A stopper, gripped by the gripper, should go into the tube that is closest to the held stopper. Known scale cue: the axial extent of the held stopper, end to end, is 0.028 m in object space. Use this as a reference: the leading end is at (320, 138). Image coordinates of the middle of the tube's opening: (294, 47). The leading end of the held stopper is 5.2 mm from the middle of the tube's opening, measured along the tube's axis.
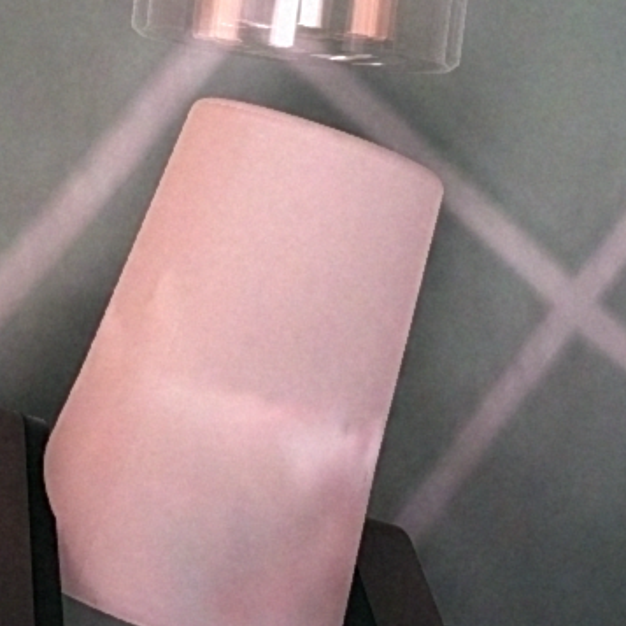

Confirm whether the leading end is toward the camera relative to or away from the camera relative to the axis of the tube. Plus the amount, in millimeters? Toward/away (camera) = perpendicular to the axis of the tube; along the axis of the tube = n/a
Toward, 0.2 mm
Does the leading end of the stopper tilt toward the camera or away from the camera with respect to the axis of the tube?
Away
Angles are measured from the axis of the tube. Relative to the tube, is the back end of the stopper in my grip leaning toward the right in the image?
No
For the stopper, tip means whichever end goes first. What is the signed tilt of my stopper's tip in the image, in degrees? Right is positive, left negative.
12°
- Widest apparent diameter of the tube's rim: 300 px
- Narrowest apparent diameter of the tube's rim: 24 px
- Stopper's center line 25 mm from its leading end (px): (183, 552)
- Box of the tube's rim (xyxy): [145, 27, 443, 69]
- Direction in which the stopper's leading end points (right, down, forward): [0.32, -0.93, 0.20]
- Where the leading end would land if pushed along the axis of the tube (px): (330, 52)
